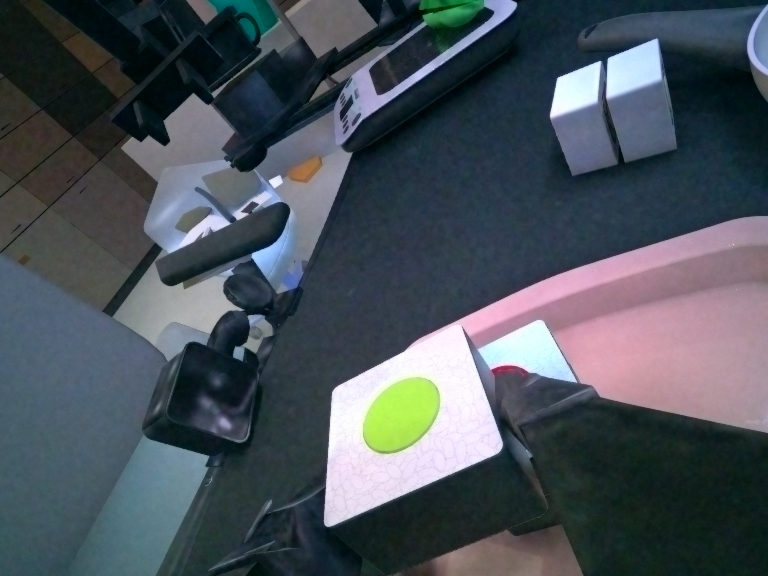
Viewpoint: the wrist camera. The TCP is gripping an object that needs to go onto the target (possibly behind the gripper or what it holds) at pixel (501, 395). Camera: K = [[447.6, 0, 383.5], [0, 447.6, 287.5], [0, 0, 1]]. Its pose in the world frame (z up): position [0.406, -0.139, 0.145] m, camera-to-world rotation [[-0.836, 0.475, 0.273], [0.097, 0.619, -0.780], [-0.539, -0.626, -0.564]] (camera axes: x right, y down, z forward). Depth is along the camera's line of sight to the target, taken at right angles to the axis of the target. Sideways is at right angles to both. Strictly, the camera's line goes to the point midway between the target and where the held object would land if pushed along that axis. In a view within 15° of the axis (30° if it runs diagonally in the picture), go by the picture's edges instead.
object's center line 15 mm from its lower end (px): (414, 429)

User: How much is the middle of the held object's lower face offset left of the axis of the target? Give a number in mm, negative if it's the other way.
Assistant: 21.9
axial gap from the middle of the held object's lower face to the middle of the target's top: 9.3 mm

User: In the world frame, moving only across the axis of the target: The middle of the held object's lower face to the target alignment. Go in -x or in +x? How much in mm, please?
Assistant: 15.8 mm -x

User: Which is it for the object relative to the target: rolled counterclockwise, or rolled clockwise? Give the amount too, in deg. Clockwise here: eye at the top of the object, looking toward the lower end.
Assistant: 2° counterclockwise

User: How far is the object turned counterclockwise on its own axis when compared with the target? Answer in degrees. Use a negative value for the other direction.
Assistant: 2
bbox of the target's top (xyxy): [428, 315, 605, 488]
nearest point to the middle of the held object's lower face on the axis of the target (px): (487, 377)
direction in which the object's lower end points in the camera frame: [0.53, 0.72, 0.45]

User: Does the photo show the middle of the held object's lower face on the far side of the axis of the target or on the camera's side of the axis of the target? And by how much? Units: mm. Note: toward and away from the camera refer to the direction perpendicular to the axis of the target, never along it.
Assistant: 10.2 mm to the camera's side

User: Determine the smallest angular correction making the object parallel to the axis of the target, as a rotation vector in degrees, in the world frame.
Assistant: [-8, 2, 0]
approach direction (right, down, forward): [0.54, 0.63, 0.56]

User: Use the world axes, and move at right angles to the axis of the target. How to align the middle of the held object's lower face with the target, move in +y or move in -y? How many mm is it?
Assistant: 18.2 mm -y
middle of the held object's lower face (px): (447, 467)

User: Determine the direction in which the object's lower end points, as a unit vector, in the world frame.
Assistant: [0.03, 0.14, -0.99]
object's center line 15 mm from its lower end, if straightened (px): (414, 439)
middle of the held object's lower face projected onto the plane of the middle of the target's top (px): (465, 483)

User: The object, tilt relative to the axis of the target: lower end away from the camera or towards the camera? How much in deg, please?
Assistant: 7° towards

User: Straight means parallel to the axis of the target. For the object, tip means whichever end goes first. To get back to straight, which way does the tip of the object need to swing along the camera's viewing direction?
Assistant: Away from the camera

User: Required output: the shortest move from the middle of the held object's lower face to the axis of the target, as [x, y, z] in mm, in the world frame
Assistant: [-15.8, -18.2, 0.0]
